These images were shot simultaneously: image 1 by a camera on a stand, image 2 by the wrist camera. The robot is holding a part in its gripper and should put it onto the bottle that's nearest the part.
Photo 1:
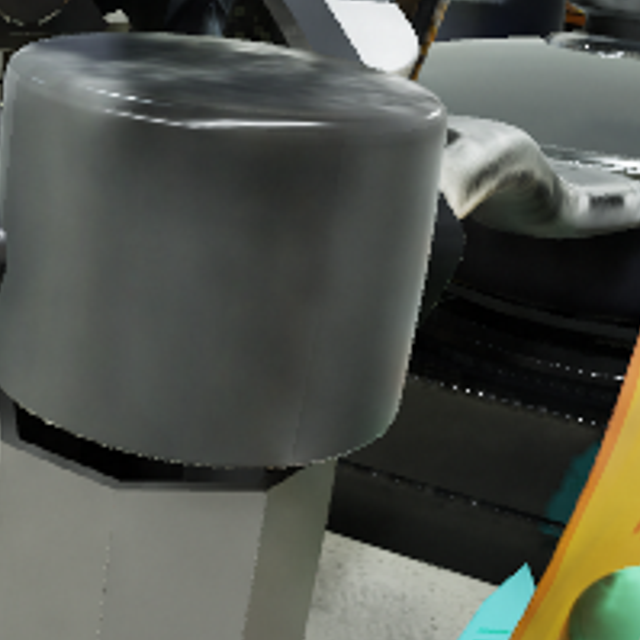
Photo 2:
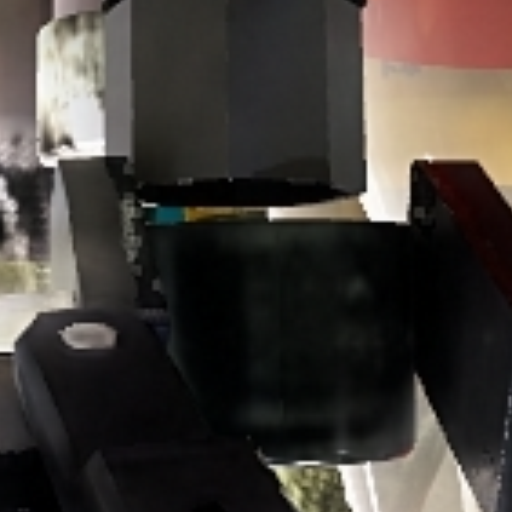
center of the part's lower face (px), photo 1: (190, 370)
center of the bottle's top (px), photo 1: (161, 415)
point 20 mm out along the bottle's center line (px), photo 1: (183, 168)
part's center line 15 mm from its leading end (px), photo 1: (215, 189)
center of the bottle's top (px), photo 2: (233, 195)
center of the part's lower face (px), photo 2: (256, 225)
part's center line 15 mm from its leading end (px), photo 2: (260, 365)
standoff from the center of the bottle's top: 3 mm
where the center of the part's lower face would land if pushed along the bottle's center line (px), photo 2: (255, 194)
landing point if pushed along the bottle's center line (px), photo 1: (186, 410)
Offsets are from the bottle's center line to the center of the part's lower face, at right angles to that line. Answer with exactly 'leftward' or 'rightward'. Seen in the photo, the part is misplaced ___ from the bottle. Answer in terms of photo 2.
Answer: rightward
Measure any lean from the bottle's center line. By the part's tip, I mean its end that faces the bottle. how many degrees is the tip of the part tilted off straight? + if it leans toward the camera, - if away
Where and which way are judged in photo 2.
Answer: +4°
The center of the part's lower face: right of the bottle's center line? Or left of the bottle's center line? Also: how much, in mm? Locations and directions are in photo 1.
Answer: 2 mm right
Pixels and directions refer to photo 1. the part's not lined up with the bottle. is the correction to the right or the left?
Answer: to the left
